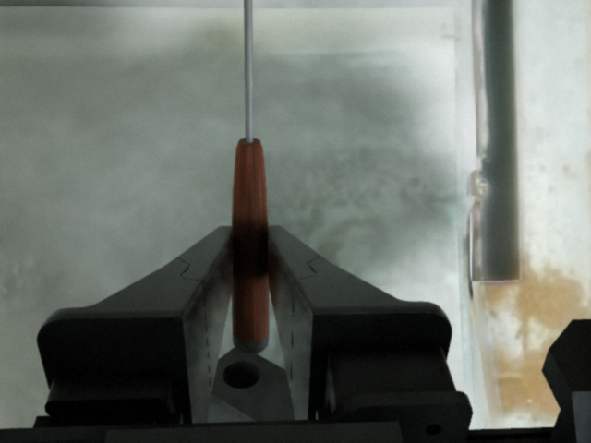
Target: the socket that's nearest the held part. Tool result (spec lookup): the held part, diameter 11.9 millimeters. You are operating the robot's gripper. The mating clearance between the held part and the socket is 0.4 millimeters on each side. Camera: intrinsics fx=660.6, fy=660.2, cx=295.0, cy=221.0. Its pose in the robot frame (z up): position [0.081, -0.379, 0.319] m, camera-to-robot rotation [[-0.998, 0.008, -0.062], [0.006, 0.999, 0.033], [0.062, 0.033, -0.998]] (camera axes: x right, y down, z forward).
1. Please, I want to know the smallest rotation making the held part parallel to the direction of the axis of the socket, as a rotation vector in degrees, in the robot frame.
[-3, 0, 0]
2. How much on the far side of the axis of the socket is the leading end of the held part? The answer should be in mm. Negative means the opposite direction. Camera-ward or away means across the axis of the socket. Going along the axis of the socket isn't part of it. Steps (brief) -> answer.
Leading end at (251, 345), socket at (241, 374)
Gap along the axis ≈ 12.4 mm
Pushed straight in, it lands at (251, 374)
Its miss has a component of 0.1 px farther from the camera
Scale that way ≈ 2.09 px/mm
Offset = 0.1 / 2.09 = 0.0 mm
=> 0.0
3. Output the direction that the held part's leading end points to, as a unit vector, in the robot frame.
[0.00, 0.91, -0.42]
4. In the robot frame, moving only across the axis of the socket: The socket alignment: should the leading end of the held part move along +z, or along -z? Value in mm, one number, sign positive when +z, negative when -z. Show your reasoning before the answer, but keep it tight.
Move right ≈ -3.2 mm, along [-1.00, -0.01, -0.02]
Move farther from the camera ≈ 0.0 mm, along [0.02, -0.47, -0.88]
z: -3.2 × -0.02 + 0.0 × -0.88 = 0.1 mm
=> 0.1
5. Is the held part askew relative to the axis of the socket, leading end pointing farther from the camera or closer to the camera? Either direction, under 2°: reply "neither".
closer
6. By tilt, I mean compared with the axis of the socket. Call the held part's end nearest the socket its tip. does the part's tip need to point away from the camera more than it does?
yes
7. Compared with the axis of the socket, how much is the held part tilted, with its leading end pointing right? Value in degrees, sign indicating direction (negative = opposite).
0
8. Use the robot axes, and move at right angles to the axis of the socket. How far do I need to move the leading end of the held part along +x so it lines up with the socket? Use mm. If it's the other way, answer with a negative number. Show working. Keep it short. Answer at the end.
Move right ≈ -3.2 mm, along [-1.00, -0.01, -0.02]
Move farther from the camera ≈ 0.0 mm, along [0.02, -0.47, -0.88]
x: -3.2 × -1.0 + 0.0 × 0.02 = 3.2 mm
=> 3.2
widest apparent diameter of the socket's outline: 38 px
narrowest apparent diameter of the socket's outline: 27 px
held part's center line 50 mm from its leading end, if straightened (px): (249, 211)
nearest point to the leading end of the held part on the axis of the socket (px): (241, 346)
